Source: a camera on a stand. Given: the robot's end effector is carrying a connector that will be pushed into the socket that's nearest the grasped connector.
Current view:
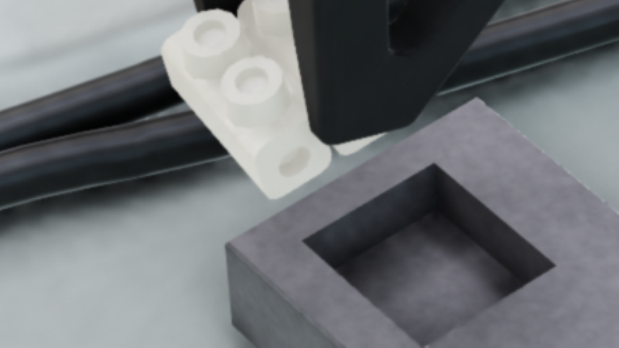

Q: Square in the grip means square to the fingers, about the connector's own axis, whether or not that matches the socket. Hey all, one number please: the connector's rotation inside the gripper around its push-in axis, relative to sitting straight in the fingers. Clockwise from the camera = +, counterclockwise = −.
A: 4°

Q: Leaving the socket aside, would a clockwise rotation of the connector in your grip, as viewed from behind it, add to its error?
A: Yes

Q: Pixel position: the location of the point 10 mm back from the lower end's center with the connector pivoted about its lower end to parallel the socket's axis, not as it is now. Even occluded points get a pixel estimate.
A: (285, 51)

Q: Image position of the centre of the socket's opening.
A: (428, 253)

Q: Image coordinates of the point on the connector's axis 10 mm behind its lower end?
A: (273, 58)

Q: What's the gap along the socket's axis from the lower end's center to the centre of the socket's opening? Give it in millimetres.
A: 18.8 mm

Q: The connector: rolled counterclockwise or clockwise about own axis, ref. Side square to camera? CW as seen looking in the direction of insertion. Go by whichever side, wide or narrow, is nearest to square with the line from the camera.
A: counterclockwise

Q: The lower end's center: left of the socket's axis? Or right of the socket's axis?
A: left

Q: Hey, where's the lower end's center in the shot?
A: (289, 108)

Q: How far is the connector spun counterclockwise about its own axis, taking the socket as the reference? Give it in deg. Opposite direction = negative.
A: -7

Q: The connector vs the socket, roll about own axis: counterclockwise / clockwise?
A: clockwise

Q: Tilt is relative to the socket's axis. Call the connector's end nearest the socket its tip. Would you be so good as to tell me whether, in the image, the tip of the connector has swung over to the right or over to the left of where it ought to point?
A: It has swung 9° over to the right.

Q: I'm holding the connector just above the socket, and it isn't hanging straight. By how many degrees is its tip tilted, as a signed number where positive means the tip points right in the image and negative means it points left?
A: 9°

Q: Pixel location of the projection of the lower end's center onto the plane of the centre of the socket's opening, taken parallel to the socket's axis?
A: (297, 212)

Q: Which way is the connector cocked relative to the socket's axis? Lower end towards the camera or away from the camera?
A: away

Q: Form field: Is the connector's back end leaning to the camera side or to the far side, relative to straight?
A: The back end leans 6° to the camera side.

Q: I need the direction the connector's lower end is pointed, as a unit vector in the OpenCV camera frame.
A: [0.19, 0.66, 0.72]

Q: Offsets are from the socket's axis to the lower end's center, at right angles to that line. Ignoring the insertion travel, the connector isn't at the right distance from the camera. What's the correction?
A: Bring it closer to the camera.

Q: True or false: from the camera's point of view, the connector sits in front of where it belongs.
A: False

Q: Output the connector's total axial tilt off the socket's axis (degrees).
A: 10
